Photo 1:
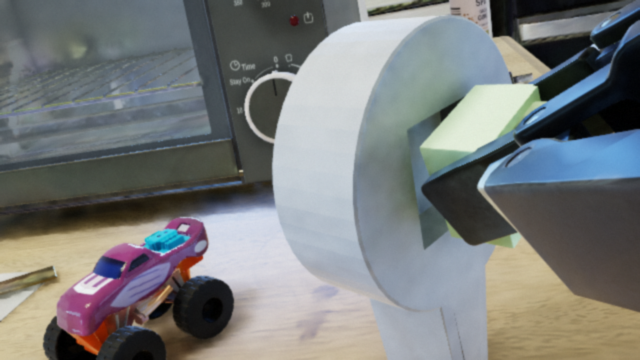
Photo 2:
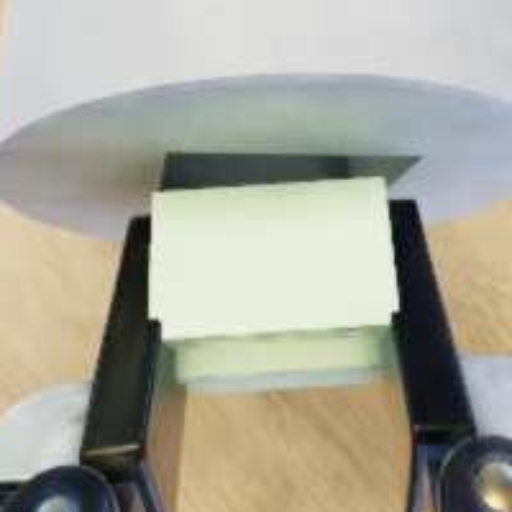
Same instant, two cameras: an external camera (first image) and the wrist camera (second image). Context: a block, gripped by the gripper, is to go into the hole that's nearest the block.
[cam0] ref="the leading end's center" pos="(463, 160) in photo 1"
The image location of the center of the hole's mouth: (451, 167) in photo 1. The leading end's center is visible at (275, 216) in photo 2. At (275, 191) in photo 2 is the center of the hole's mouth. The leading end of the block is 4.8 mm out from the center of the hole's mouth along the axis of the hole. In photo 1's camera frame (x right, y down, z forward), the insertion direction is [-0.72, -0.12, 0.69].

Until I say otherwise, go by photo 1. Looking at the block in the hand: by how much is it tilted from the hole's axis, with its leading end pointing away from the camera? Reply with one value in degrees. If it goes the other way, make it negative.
+1
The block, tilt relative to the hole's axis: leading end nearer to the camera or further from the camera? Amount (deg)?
Further, 1 deg
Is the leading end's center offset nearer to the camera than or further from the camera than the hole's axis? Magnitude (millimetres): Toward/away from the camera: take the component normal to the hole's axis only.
Nearer, 2 mm
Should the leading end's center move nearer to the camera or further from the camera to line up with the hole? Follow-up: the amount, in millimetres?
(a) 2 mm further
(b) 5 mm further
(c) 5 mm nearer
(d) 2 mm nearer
a
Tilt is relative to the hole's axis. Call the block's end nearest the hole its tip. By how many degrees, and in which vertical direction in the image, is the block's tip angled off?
2° down
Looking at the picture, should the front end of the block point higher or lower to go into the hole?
higher
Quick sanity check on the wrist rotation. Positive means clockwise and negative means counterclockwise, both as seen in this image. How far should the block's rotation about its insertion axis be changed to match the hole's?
14°
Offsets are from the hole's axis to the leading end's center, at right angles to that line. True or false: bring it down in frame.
True
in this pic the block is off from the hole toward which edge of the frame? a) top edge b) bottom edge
a
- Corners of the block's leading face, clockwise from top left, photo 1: (475, 84), (500, 171), (451, 237), (418, 147)
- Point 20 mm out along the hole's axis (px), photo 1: (514, 175)
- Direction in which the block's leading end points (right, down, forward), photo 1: [-0.71, -0.09, 0.70]
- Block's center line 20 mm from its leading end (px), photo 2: (281, 352)
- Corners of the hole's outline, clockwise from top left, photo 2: (166, 151), (424, 156), (353, 219), (154, 220)
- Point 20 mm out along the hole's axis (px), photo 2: (281, 320)
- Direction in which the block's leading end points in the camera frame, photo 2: [-0.06, -0.89, 0.45]
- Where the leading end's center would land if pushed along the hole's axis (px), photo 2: (274, 186)
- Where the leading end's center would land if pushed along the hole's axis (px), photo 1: (448, 158)
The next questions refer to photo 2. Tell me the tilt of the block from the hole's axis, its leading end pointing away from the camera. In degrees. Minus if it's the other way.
+2
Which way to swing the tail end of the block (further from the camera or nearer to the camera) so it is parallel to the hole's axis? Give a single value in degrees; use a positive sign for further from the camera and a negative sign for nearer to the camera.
+2
